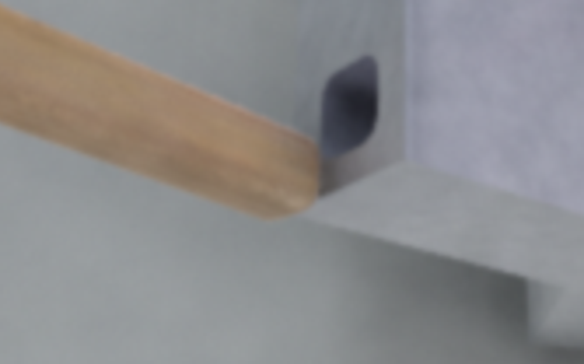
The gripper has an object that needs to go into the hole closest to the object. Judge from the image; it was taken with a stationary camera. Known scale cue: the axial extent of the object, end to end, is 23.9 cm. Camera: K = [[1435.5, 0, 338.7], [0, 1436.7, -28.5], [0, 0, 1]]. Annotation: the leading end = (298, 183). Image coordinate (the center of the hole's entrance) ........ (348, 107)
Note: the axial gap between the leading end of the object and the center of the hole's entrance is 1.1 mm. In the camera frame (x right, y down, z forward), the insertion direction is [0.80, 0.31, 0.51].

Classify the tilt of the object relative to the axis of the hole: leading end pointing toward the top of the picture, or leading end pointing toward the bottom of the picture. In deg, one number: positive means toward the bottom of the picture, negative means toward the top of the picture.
5
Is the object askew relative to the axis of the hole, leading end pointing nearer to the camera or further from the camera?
Further
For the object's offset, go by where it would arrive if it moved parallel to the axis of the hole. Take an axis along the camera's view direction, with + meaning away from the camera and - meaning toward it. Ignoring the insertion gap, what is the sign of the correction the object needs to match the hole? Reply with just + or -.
-
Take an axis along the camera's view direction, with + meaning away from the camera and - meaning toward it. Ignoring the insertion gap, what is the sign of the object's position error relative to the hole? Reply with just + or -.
+
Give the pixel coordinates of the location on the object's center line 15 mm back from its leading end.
(171, 132)
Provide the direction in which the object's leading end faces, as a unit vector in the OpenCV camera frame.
[0.70, 0.37, 0.61]
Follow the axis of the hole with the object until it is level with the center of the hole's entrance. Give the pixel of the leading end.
(308, 186)
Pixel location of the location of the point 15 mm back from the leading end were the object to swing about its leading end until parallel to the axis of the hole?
(154, 142)
